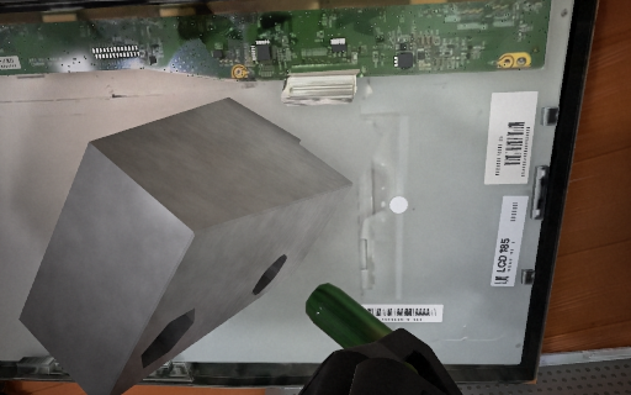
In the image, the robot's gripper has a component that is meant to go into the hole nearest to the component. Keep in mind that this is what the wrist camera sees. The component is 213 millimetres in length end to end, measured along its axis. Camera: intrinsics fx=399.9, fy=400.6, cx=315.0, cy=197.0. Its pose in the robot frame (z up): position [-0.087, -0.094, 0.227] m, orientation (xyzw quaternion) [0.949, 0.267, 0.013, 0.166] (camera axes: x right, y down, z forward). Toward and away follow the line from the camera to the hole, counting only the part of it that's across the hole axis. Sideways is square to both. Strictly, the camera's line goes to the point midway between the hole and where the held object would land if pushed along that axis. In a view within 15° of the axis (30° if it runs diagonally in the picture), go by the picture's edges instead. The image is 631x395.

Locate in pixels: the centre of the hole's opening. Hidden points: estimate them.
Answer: [270, 274]

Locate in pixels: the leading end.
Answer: [311, 293]

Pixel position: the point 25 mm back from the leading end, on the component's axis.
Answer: [360, 333]

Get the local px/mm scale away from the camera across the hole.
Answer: 0.5

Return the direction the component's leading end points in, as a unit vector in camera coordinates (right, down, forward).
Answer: [-0.78, -0.59, 0.21]

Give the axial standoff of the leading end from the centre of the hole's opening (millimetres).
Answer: 17.8 mm

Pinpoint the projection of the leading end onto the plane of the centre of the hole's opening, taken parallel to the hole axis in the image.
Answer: [279, 266]

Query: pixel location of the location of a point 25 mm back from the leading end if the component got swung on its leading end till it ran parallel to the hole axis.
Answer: [360, 333]

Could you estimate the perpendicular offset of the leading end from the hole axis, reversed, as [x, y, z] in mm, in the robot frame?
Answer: [-1.8, -3.1, 4.6]

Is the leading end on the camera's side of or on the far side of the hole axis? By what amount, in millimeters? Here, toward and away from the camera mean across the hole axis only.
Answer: Unclear from this view: probably between 0.0 mm and 10.0 mm to the far side. I'd look again from closer, or from another side.

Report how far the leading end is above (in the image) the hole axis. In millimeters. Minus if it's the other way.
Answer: 5.2

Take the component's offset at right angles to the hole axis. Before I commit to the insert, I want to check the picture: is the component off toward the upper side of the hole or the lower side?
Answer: It's off toward the upper side in the picture.

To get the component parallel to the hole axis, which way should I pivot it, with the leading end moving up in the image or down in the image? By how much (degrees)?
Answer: 0°

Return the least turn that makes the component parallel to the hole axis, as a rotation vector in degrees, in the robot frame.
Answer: [0, -2, 0]

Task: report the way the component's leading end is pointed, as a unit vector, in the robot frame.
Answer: [-0.94, 0.01, -0.34]

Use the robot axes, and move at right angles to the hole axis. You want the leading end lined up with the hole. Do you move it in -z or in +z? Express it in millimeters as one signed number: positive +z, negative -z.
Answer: 4.6

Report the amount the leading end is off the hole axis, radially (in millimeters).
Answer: 5.8 mm
